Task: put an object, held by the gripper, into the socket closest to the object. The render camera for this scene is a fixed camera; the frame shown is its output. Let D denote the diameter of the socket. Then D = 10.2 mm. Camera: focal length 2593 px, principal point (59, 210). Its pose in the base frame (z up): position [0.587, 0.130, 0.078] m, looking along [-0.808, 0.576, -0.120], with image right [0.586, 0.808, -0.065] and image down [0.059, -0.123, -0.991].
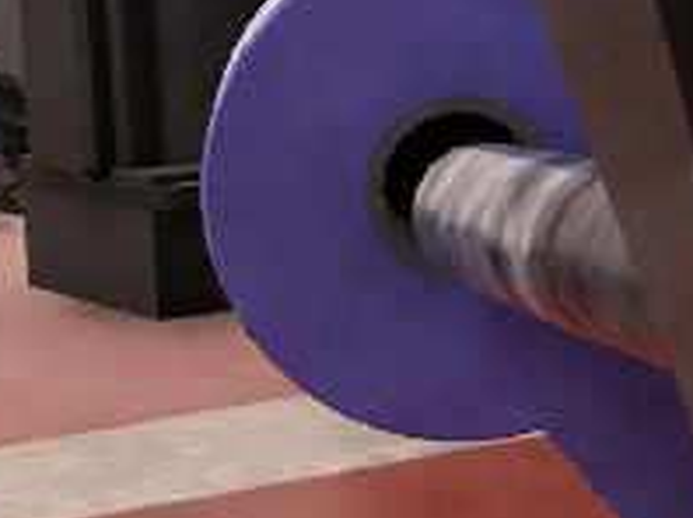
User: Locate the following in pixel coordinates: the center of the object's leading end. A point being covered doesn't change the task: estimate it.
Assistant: (479, 212)
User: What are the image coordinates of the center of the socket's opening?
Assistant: (460, 189)
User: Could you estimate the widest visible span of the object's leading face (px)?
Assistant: 142
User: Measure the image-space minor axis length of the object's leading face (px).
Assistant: 137
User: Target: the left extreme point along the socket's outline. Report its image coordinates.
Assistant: (381, 188)
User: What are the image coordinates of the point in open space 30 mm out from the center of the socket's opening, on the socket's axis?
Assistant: (497, 253)
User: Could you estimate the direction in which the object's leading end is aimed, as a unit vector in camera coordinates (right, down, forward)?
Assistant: [-0.02, -0.05, 1.00]
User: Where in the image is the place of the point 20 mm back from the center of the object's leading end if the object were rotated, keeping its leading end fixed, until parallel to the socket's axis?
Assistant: (505, 256)
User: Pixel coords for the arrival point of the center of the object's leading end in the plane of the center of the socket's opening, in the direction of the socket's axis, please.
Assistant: (476, 207)
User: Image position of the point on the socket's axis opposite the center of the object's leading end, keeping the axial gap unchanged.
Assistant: (463, 194)
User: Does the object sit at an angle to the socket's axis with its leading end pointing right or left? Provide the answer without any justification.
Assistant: left
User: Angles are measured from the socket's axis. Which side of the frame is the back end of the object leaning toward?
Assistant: Right
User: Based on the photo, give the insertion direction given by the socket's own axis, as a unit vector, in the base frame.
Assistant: [-0.76, 0.65, 0.00]
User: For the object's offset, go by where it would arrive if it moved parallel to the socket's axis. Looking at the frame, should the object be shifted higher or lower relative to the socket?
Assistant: Higher
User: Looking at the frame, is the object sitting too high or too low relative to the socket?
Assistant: Too low
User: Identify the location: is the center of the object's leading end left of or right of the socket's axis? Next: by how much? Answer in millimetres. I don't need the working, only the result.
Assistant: 1.1 mm right
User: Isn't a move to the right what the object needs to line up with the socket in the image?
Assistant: No
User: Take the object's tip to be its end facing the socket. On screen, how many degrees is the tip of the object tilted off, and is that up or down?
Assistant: 4°, down
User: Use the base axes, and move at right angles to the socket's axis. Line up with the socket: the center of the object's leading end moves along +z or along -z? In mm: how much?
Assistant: 1.2 mm +z
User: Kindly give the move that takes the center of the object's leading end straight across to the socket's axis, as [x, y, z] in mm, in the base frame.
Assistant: [-0.6, -0.7, 1.2]
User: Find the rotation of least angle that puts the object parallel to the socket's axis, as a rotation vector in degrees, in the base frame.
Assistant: [2, 3, -7]
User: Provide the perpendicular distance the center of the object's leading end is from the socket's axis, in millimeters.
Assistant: 1.6
